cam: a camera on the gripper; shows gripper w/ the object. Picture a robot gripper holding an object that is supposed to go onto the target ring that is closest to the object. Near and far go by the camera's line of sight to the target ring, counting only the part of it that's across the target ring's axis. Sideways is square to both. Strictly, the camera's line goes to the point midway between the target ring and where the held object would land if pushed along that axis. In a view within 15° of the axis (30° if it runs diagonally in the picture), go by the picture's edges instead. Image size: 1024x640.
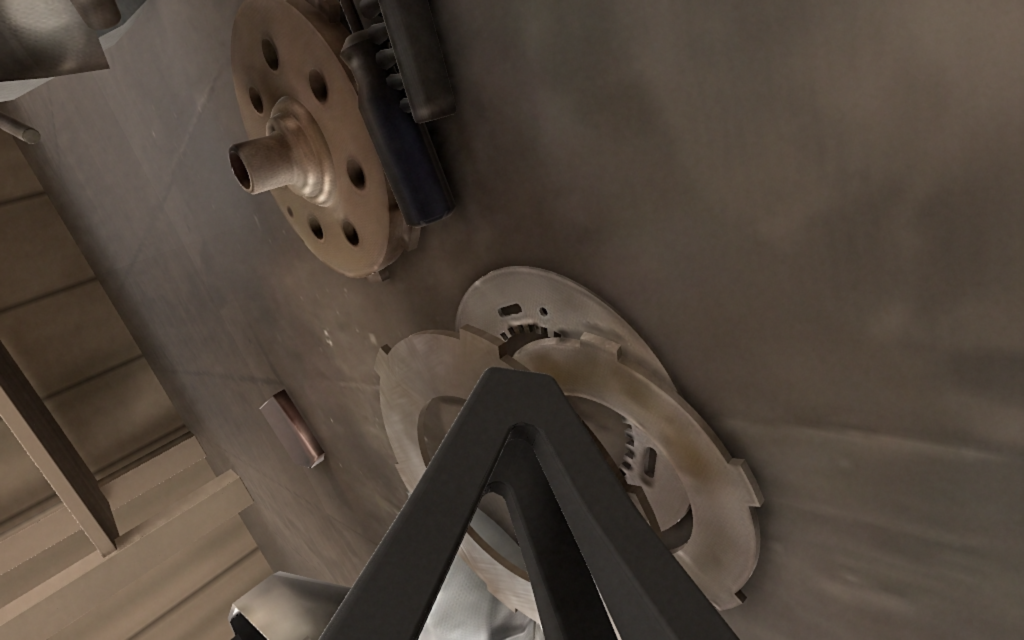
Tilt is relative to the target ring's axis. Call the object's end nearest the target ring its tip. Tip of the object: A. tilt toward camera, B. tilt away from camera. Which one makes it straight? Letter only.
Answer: A
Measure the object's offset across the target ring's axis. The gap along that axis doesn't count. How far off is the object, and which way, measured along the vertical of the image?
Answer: 18.6 mm toward the top
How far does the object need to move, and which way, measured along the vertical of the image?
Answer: 18.6 mm toward the bottom
